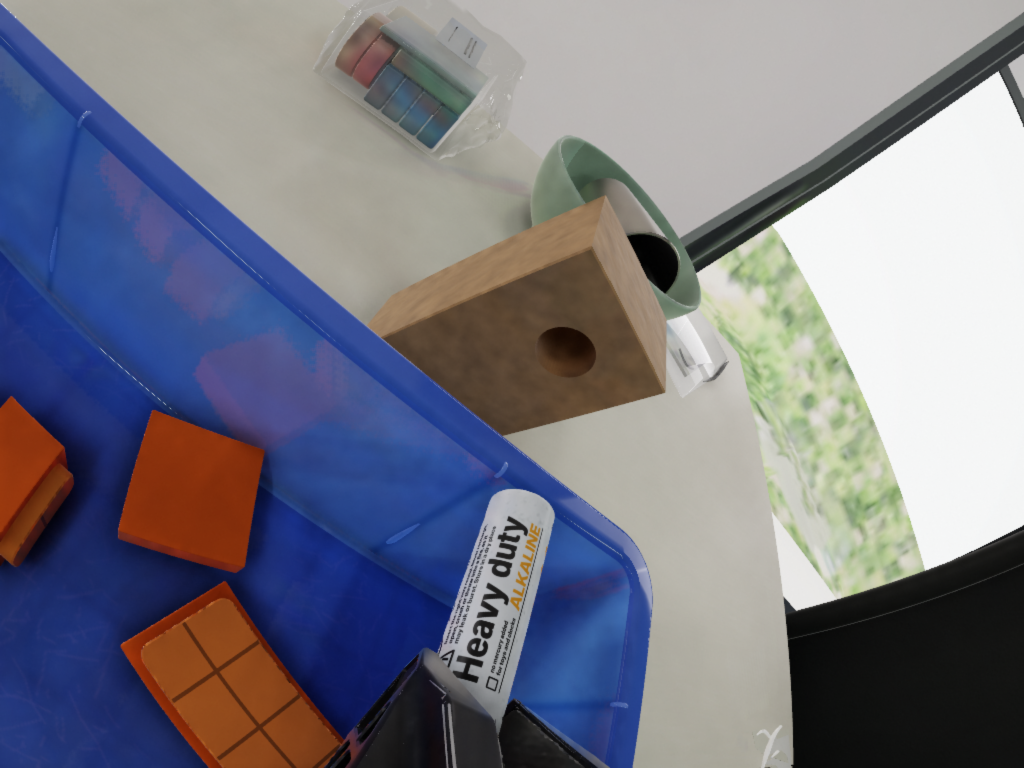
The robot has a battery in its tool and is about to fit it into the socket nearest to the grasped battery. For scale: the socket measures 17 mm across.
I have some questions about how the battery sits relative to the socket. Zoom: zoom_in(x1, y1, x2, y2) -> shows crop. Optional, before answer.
zoom_in(180, 218, 730, 768)
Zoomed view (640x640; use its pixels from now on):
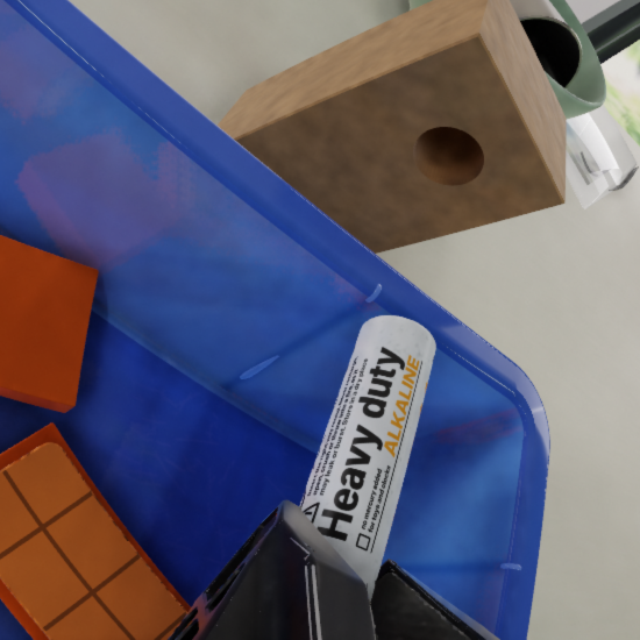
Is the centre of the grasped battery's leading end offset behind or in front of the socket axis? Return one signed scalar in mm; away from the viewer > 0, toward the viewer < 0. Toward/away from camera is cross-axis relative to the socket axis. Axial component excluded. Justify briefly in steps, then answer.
Leading end at (398, 337), socket at (448, 157)
Gap along the axis ≈ 49.5 mm
Pushed straight in, it lands at (445, 172)
Its miss has a component of 15.6 px away from the viewer
Scale that way ≈ 3.32 px/mm
Offset = 15.6 / 3.32 = 4.7 mm
Answer: 4.7
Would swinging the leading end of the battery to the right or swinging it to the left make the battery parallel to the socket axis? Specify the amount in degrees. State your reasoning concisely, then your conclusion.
Leading end at (398, 337)
30 mm back along its center line: (354, 486)
If it were straight, that would be at (353, 486)
The difference has a component of 1.0 px to the right
At about 6.5 px/mm, that's 1.0 / 6.5 = 0.2 mm
Its back end leans asin(0.2 / 30) = 0° that way
Answer: 0°
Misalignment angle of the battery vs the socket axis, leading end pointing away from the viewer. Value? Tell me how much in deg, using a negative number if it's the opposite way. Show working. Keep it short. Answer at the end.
Leading end at (398, 337)
30 mm back along its center line: (354, 486)
If it were straight, that would be at (353, 486)
The difference has a component of 0.2 px away from the viewer
At about 2.16 px/mm, that's 0.2 / 2.16 = 0.1 mm
Its back end leans asin(0.1 / 30) = 0° that way
Answer: 0
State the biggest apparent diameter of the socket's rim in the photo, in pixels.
72
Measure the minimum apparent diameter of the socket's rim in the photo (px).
57
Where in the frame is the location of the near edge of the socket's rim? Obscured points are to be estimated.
(456, 128)
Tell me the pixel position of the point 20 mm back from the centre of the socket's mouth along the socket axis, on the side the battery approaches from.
(432, 212)
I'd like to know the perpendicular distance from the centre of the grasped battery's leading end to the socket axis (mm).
4.7
